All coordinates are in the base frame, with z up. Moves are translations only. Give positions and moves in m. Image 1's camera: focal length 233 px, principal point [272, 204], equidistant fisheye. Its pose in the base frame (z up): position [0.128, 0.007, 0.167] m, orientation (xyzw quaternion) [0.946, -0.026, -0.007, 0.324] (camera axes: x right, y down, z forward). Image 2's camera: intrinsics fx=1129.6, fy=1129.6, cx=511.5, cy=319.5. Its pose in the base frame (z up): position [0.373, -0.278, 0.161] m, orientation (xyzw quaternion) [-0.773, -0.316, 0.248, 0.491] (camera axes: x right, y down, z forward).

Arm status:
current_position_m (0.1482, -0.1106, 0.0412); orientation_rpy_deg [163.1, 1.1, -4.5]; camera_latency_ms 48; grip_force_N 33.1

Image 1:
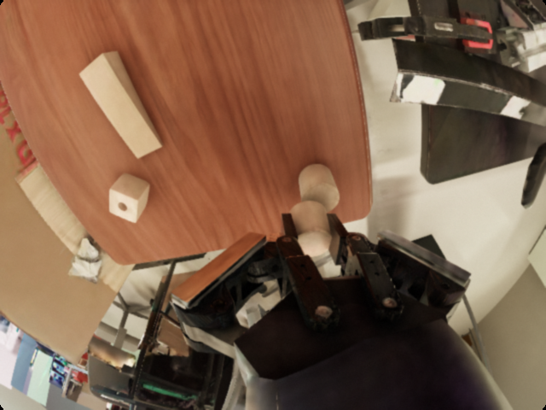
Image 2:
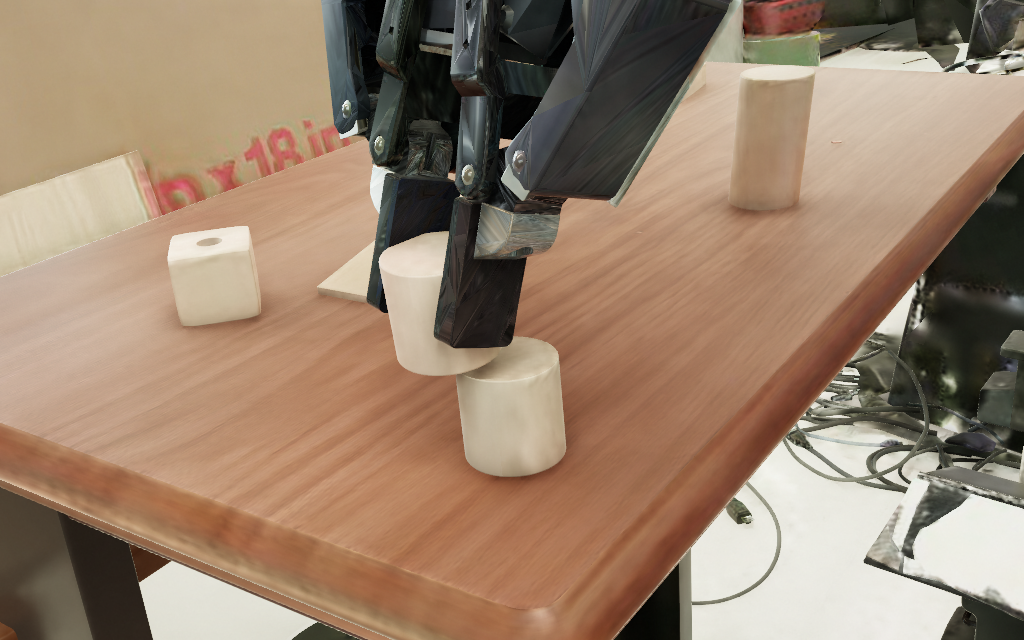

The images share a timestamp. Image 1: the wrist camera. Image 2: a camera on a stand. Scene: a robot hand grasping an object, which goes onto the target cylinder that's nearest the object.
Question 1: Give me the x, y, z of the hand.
(0.1482, -0.1106, 0.0412)
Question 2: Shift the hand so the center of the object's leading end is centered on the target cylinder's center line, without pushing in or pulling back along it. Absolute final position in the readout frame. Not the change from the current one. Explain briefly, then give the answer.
Now at (0.1482, -0.1106, 0.0412)
Move by (0.0103, 0.0112, 0.0000)
x: 0.1482 + 0.0103 = 0.1585
y: -0.1106 + 0.0112 = -0.0994
z: 0.0412 + 0.0000 = 0.0412
So: (0.1585, -0.0994, 0.0412)
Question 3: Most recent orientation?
[163.1, 1.1, -4.5]
